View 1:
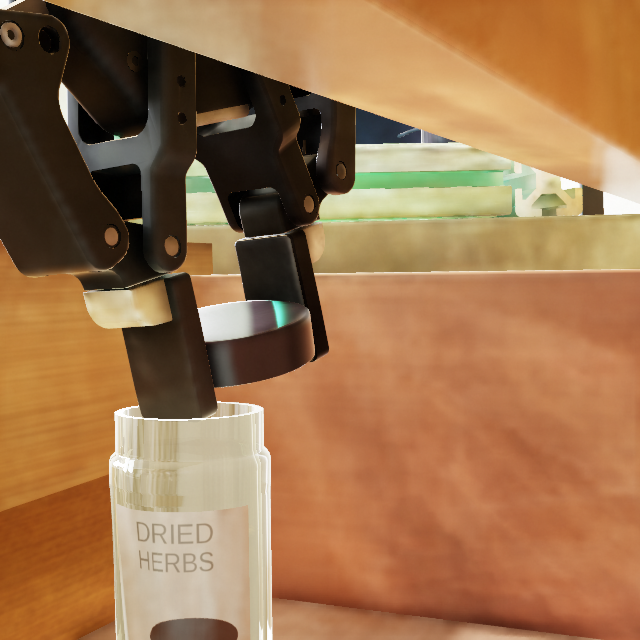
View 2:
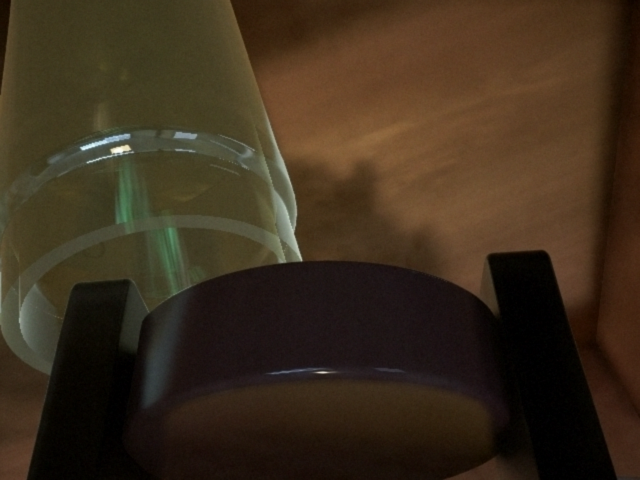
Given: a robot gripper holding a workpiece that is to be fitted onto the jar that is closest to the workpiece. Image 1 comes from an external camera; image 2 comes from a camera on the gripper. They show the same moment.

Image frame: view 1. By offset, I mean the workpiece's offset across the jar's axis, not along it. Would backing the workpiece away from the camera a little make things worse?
Yes
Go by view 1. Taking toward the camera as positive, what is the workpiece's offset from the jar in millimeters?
-12.6 mm
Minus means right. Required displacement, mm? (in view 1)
12.5 mm
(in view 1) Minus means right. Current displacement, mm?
-12.5 mm
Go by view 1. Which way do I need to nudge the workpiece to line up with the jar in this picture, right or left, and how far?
Left, 12.5 mm
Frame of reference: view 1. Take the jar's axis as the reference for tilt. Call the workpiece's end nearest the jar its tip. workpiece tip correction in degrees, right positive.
-6
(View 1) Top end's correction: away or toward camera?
away
